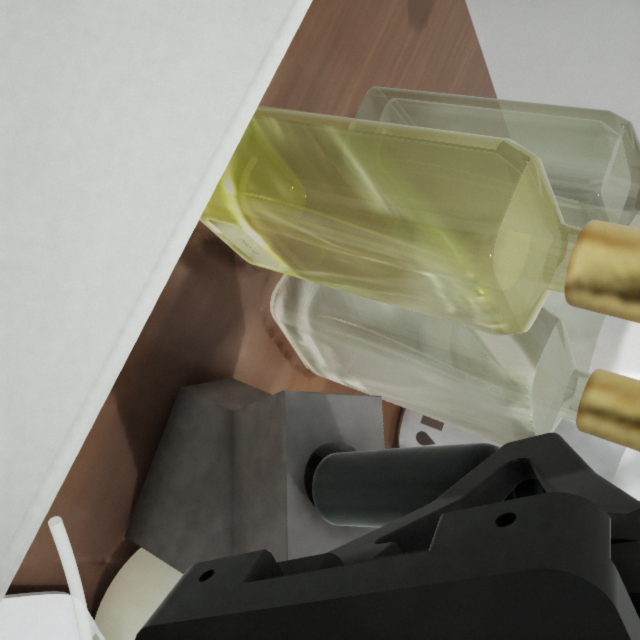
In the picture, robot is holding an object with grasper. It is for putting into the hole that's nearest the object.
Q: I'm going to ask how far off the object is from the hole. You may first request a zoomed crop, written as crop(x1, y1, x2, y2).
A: crop(220, 290, 570, 640)
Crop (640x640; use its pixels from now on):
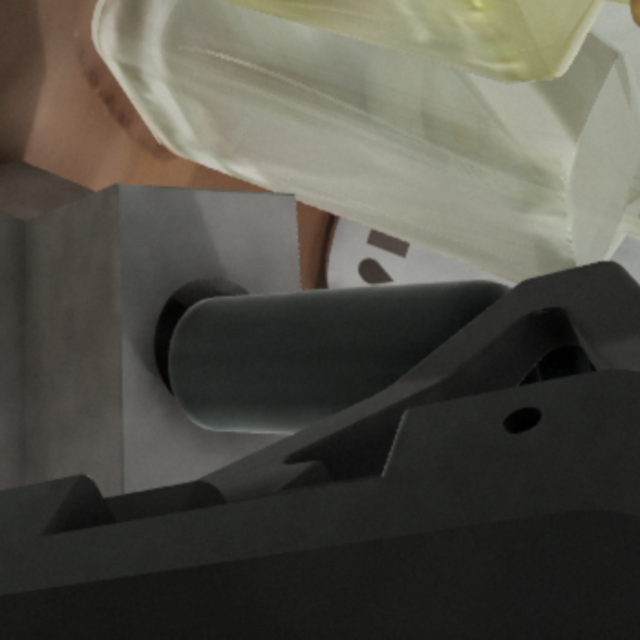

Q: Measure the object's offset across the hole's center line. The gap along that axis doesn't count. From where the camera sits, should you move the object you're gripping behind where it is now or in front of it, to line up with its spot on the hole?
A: Behind

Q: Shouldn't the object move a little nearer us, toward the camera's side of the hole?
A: No

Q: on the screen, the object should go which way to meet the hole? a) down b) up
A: b

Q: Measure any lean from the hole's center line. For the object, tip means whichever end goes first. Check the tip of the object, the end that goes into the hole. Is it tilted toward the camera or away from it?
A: Toward the camera

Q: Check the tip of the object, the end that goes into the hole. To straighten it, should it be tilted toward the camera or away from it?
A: Away from it

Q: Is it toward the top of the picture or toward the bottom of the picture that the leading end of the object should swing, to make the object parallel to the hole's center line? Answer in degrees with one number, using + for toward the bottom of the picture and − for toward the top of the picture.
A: 4
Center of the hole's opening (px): (214, 346)
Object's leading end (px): (211, 363)
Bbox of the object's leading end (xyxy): [162, 298, 257, 429]
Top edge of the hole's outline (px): (206, 277)
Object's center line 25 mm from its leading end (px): (311, 362)
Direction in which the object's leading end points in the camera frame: [-0.65, 0.19, 0.73]
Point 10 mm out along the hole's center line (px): (241, 342)
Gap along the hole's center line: 2.6 mm
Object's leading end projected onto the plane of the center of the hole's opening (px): (205, 364)
